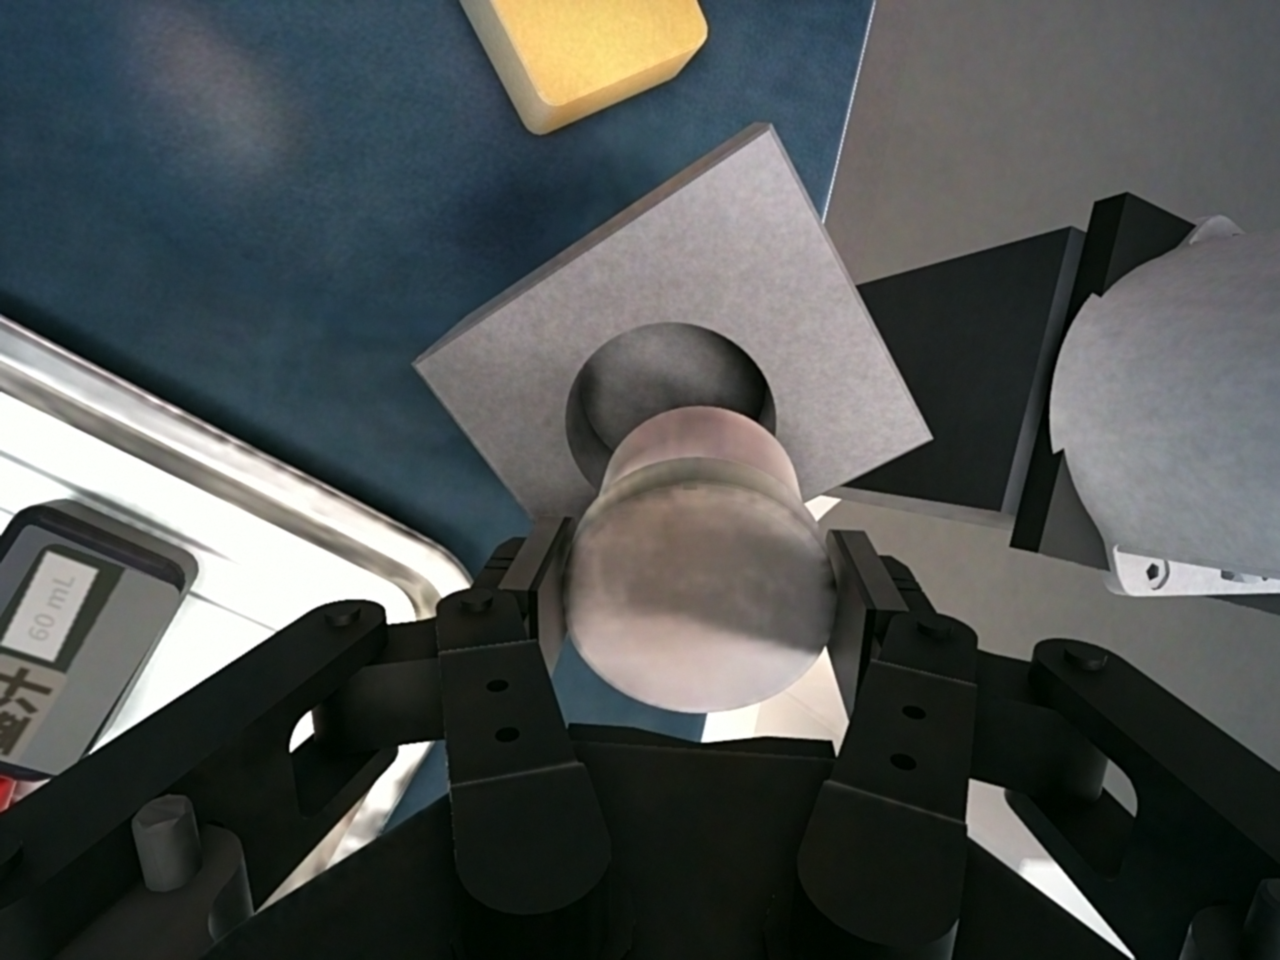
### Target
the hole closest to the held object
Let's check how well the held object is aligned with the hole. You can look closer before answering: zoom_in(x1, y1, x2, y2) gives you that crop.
zoom_in(460, 250, 920, 710)
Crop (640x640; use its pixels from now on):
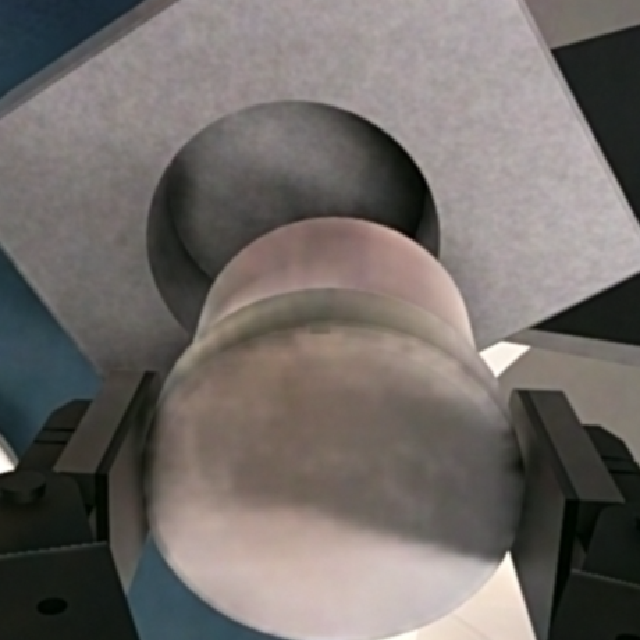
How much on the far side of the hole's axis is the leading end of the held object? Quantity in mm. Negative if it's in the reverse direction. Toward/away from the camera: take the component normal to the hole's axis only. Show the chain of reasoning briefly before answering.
Leading end at x=333, y=338, hole at x=291, y=246
Gap along the axis ≈ 9.1 mm
Pushed straight in, it lands at x=333, y=316
Its miss has a component of 69.6 px further from the camera
Scale that way ≈ 5.02 px/mm
Offset = 69.6 / 5.02 = 13.9 mm
Answer: 13.9
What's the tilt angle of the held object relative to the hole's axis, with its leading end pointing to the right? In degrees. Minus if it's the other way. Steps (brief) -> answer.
Leading end at x=333, y=338
30 mm back along its center line: x=331, y=426
If it were straight, that would be at x=334, y=426
The difference has a component of 3.4 px to the left
At about 6.6 px/mm, that's 3.4 / 6.6 = 0.5 mm
Its tail end leans asin(0.5 / 30) = 1° that way, so its leading end points to the right
Answer: 1
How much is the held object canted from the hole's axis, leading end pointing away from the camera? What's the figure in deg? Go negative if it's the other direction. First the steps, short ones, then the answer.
If it were straight, the held object would be seen about 26° from end-on
It's seen about 26° from end-on
Its tail end leans 26 - 26 = 0°
Answer: 0
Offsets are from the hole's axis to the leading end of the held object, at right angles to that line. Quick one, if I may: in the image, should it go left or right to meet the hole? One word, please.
left
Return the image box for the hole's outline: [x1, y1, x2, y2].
[147, 100, 440, 374]
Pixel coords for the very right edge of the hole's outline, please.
x=439, y=249
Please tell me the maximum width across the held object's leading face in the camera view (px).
262 px
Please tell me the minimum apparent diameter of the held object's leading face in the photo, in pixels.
233 px
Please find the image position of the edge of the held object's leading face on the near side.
x=338, y=214
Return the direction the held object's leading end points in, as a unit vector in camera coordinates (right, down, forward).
[0.08, -0.43, 0.90]
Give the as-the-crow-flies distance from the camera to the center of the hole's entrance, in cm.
19.0 cm
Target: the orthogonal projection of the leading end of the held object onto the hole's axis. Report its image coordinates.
x=290, y=265
